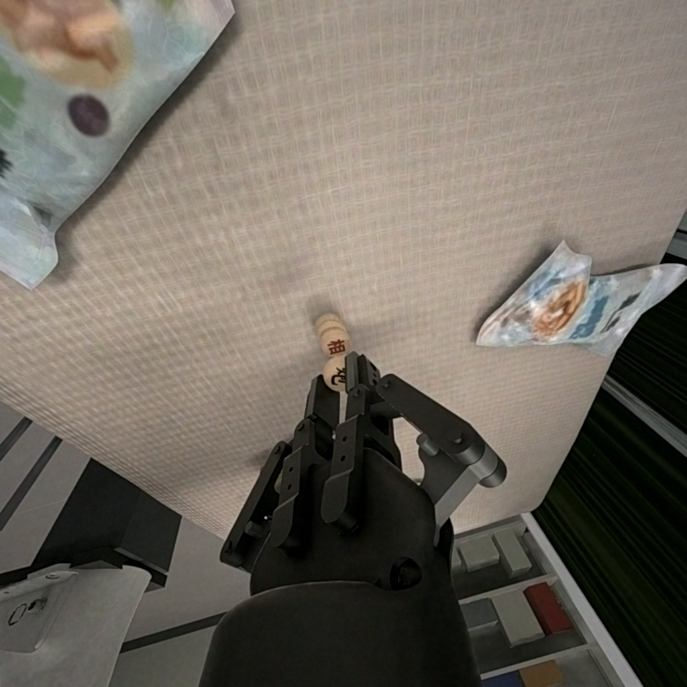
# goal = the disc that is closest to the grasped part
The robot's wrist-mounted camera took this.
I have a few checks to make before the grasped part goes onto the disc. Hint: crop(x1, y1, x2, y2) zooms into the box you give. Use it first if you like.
crop(290, 280, 410, 400)
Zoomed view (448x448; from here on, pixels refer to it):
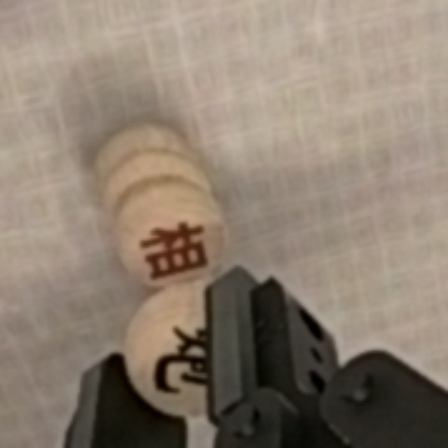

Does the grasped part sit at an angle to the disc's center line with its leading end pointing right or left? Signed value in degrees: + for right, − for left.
+12

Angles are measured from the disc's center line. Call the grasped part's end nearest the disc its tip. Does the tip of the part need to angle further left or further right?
Further left

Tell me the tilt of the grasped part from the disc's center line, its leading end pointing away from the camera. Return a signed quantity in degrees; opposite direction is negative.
+13

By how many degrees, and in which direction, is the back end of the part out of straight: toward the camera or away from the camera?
13°, toward the camera

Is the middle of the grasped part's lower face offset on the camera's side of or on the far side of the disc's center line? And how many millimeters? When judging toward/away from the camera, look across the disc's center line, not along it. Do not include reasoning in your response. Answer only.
7.1 mm to the camera's side
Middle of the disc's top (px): x=174, y=249
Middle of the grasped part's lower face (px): x=195, y=334
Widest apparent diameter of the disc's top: 107 px
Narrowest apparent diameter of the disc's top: 83 px
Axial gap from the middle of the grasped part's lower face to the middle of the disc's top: 34.6 mm
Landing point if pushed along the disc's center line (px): x=167, y=224
